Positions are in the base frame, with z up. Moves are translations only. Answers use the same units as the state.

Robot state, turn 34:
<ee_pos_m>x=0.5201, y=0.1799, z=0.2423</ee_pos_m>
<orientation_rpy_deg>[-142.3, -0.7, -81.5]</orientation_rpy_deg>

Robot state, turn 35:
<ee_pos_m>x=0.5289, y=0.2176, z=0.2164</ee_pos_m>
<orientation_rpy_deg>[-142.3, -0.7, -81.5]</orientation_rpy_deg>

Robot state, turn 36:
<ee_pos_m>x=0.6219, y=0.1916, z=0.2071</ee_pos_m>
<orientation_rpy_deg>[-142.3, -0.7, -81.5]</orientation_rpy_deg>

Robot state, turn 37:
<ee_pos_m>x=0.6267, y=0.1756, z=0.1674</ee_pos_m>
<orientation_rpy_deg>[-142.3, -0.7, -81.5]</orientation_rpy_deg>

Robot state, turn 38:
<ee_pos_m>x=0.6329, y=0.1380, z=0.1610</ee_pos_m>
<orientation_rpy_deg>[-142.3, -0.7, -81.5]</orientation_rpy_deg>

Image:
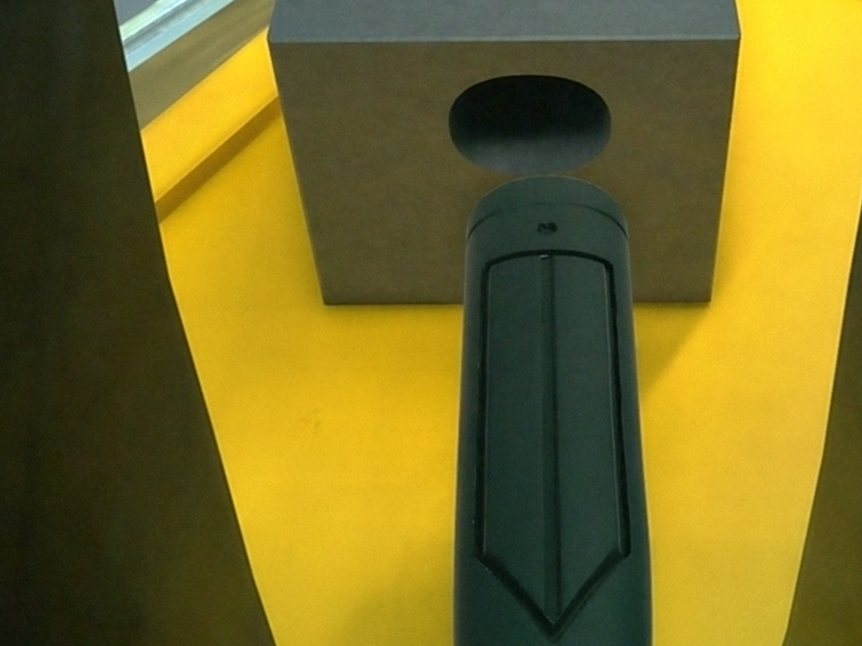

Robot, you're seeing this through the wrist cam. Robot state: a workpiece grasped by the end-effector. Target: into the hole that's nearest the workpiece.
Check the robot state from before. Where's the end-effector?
x=0.6329, y=0.1380, z=0.1610

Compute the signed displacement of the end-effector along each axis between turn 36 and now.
x=0.0110, y=-0.0536, z=-0.0461

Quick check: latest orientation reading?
[-142.3, -0.7, -81.5]

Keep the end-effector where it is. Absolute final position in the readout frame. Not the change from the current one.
x=0.6329, y=0.1380, z=0.1610
